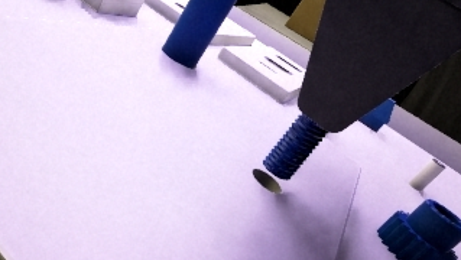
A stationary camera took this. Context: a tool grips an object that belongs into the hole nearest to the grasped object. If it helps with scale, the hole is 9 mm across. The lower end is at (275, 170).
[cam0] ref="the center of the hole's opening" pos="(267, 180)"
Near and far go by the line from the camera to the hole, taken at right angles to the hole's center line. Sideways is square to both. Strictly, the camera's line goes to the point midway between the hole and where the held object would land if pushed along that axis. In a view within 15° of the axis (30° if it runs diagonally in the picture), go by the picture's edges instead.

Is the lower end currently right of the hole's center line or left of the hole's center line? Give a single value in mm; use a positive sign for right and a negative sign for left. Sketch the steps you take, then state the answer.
Lower end at (275, 170), hole at (267, 180)
Gap along the axis ≈ 3.9 mm
Pushed straight in, it lands at (267, 180)
Its miss has a component of 0.0 px right
Scale that way ≈ 3.94 px/mm
Offset = 0.0 / 3.94 = 0.0 mm
Answer: 0.0
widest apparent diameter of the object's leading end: 34 px
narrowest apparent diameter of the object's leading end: 11 px
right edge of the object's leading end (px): (289, 180)
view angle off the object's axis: 69°
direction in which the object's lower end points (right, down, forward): [-0.45, 0.80, 0.40]
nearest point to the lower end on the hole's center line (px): (275, 170)
